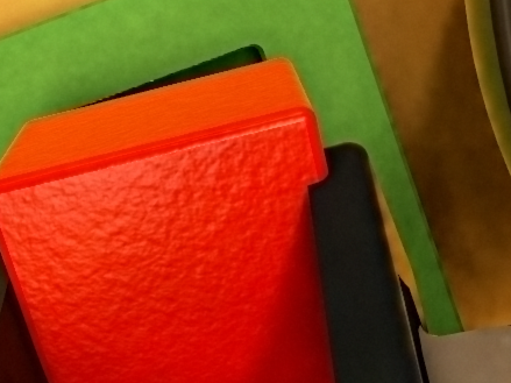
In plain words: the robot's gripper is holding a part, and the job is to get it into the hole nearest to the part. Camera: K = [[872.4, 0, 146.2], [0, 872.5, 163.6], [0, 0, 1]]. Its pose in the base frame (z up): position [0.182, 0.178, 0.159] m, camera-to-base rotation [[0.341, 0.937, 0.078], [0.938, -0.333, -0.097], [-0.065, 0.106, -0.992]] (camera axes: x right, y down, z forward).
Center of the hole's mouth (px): (188, 187)
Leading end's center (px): (186, 210)
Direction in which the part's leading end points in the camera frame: [0.06, -0.33, 0.94]
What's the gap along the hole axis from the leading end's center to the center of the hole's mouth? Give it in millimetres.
Hard to tell from nearly end-on: probably 16 to 31 mm. A side view would settle it.
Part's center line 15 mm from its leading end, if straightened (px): (183, 230)
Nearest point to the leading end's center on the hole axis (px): (185, 209)
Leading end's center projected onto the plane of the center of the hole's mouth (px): (189, 188)
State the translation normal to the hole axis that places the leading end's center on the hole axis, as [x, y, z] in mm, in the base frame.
[-0.2, -0.1, 0.0]
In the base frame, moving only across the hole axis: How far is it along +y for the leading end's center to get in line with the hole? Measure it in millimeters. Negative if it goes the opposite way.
0
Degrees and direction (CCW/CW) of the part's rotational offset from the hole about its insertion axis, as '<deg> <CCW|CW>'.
5 CW
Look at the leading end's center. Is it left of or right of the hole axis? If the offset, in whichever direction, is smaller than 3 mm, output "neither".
neither
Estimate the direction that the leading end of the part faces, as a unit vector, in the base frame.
[-0.22, 0.07, -0.97]
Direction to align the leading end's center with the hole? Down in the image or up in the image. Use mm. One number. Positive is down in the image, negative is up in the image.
0
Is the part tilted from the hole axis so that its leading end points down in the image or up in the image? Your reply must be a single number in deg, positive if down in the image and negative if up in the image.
-13
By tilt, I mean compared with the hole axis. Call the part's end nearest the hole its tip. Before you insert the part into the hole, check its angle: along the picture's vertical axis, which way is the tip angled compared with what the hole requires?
Up
